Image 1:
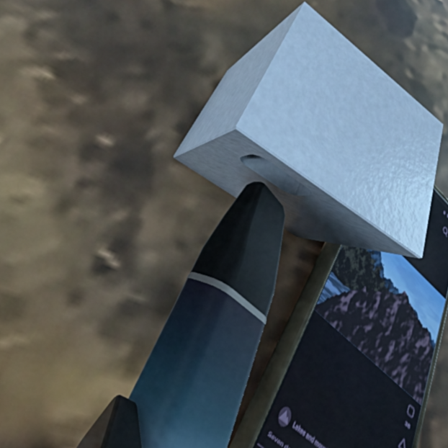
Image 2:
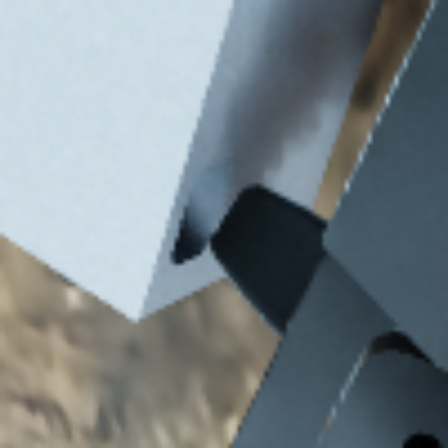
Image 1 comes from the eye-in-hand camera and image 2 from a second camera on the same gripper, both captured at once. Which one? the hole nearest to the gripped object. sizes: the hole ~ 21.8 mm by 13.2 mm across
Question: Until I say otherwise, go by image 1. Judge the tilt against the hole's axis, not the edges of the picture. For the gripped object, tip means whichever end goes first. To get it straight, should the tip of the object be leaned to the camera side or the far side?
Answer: Lean it 11° to the camera side.

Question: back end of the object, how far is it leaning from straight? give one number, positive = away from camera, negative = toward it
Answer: -11°

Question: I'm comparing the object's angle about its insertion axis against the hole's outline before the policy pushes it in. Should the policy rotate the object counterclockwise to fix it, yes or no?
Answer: Yes.

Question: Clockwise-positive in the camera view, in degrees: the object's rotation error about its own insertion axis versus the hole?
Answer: 21°

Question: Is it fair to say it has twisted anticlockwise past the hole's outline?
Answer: No

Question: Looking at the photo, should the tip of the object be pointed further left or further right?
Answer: It should be pointed further right.

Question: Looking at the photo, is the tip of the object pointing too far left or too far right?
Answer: It's pointing too far left.

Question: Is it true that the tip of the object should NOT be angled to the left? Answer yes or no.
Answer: yes

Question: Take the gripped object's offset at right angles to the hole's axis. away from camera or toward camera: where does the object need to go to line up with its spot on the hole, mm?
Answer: toward camera, 2.4 mm
